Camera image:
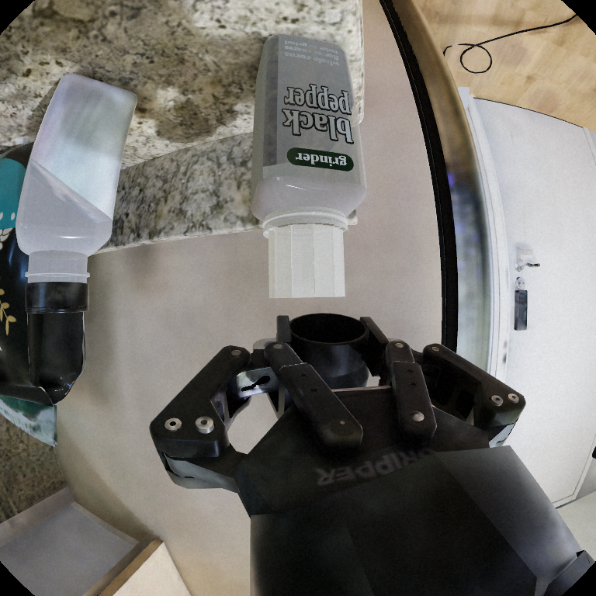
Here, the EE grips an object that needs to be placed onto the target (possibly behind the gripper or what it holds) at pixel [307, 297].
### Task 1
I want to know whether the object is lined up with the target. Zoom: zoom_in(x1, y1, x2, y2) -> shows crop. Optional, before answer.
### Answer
zoom_in(230, 260, 400, 430)
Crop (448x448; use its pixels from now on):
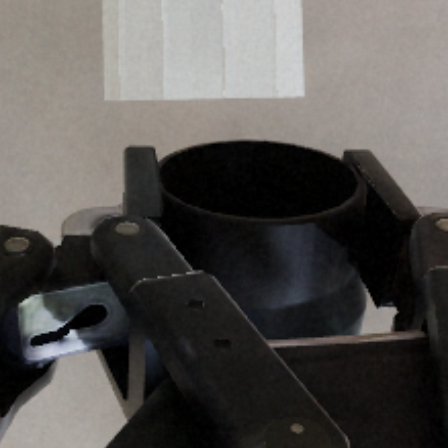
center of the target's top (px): (205, 99)
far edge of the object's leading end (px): (256, 137)
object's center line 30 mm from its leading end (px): (251, 293)
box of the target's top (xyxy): [105, 97, 304, 100]
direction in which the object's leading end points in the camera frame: [0.01, -0.96, -0.29]
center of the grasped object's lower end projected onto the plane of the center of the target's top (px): (257, 98)
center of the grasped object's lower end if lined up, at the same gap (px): (206, 178)

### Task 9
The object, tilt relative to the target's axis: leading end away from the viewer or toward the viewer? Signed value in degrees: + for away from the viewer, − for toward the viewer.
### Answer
-17
